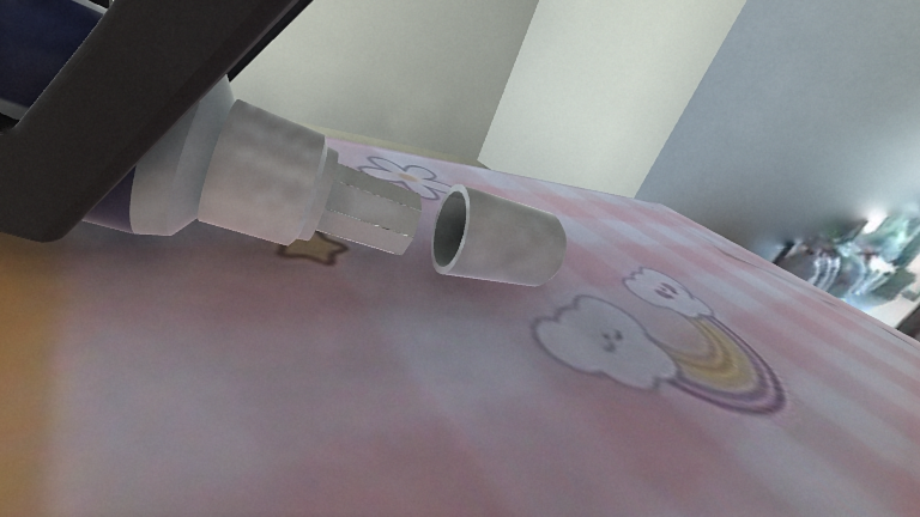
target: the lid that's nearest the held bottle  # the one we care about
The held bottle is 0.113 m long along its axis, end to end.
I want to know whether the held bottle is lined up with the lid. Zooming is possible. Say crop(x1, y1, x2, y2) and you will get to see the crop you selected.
crop(160, 40, 540, 420)
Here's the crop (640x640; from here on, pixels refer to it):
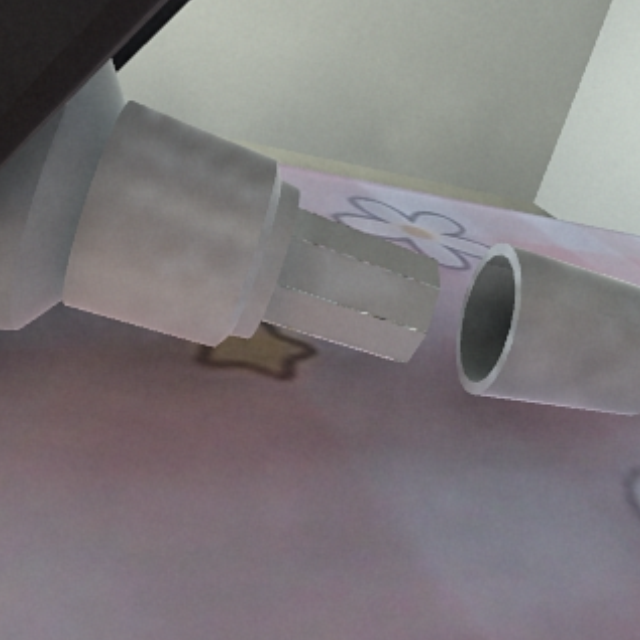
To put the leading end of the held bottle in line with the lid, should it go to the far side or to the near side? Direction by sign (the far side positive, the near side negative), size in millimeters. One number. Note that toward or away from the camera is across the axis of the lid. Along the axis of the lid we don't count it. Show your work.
Leading end at [415, 311], lid at [485, 318]
Gap along the axis ≈ 6.5 mm
Pushed straight in, it lands at [464, 322]
Its miss has a component of 20.1 px to the far side
Scale that way ≈ 2.89 px/mm
Offset = 20.1 / 2.89 = 7.0 mm
=> -7.0
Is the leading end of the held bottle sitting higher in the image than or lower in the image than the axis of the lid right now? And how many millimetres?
Lower, 1.0 mm
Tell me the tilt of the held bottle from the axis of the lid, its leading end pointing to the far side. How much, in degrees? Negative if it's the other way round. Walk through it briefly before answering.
If it were straight, the held bottle would be seen about 74° from end-on
It's seen about 72° from end-on
Its back end leans 74 - 72 = 2° to the near side, so its leading end points to the far side
=> 2
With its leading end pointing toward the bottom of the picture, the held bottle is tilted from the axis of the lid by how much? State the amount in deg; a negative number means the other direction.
6
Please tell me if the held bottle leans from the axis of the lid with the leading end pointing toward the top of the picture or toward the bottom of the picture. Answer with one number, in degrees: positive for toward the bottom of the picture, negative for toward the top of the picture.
6
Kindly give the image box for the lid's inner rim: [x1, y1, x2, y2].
[460, 254, 514, 382]
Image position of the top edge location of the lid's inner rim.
[500, 253]
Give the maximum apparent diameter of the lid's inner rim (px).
131 px
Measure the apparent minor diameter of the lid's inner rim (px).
48 px
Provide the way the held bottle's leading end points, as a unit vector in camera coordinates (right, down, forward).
[0.85, 0.28, 0.44]
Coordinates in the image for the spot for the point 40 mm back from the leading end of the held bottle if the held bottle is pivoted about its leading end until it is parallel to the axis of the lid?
[39, 229]
